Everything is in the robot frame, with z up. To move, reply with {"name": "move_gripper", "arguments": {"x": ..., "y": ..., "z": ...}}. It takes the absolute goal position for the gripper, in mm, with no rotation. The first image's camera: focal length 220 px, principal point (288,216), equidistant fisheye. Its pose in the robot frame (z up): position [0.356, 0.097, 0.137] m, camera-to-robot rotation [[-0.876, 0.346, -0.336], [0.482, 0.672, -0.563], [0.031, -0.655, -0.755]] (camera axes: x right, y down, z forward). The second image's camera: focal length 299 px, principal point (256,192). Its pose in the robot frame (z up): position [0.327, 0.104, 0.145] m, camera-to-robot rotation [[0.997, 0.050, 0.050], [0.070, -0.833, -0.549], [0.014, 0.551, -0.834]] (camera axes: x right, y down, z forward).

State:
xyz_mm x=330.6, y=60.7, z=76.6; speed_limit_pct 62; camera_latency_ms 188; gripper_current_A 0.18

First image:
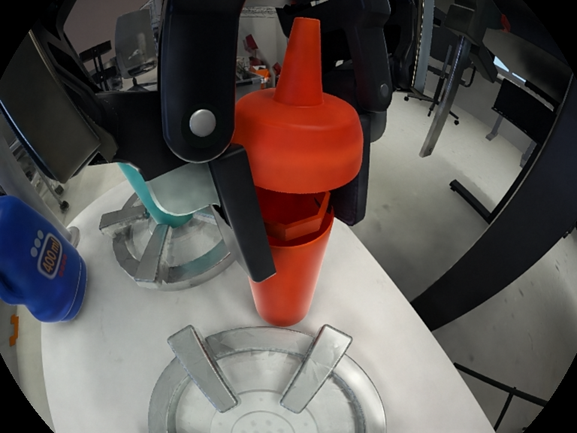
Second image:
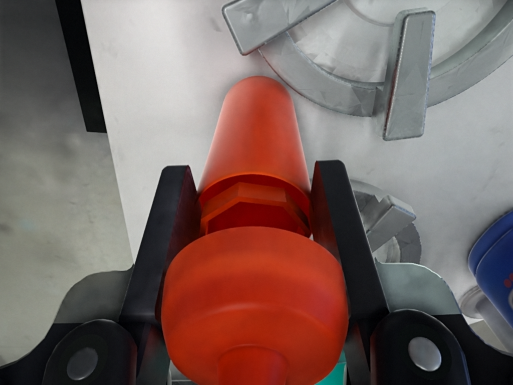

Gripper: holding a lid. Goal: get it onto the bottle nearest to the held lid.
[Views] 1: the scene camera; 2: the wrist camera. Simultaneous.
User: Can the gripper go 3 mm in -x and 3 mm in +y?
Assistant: {"name": "move_gripper", "arguments": {"x": 327.6, "y": 63.7, "z": 76.6}}
